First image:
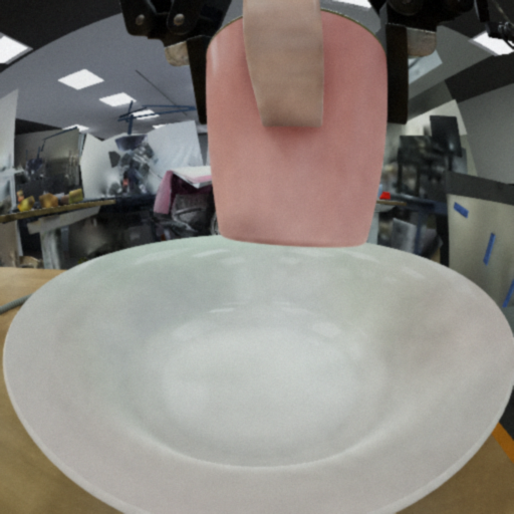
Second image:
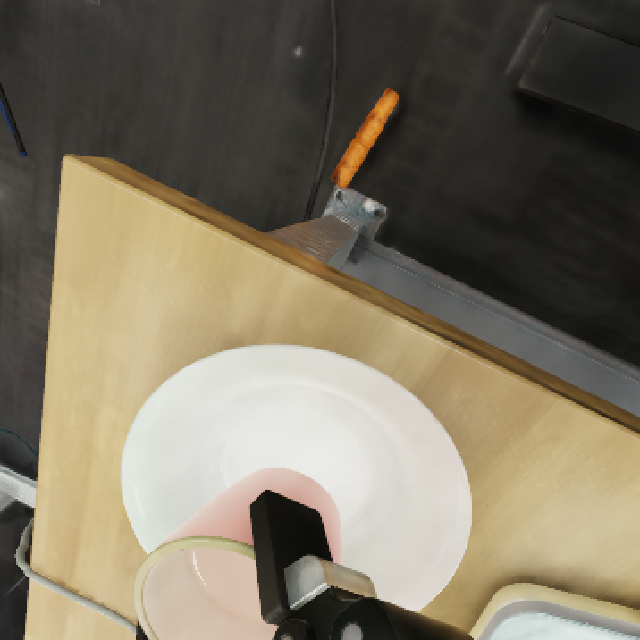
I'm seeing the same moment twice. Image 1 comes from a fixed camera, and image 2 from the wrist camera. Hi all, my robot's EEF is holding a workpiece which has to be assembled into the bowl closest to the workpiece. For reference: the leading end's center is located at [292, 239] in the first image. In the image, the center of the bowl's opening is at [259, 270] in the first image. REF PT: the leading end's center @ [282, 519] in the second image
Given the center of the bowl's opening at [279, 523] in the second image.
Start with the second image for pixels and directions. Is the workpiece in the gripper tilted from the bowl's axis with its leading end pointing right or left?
right

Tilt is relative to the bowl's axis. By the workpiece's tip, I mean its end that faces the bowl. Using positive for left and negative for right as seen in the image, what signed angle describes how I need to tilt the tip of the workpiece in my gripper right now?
4.8°

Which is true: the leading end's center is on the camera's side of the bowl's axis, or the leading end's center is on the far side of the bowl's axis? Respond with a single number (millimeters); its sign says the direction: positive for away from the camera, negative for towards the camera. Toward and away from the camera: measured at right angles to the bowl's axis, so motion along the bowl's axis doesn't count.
-11.3

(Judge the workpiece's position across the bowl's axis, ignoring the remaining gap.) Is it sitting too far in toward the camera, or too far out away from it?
Too far in toward the camera

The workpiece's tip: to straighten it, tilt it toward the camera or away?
Toward, by 3.0°.
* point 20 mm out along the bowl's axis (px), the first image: [259, 212]
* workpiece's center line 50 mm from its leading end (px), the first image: [296, 100]
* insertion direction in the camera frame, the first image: [0.00, 0.97, 0.25]
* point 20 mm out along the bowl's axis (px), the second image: [270, 551]
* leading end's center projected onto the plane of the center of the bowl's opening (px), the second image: [287, 505]
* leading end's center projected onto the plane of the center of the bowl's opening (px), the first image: [292, 269]

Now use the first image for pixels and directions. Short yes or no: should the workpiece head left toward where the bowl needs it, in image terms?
Yes

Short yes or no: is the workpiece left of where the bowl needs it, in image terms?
No
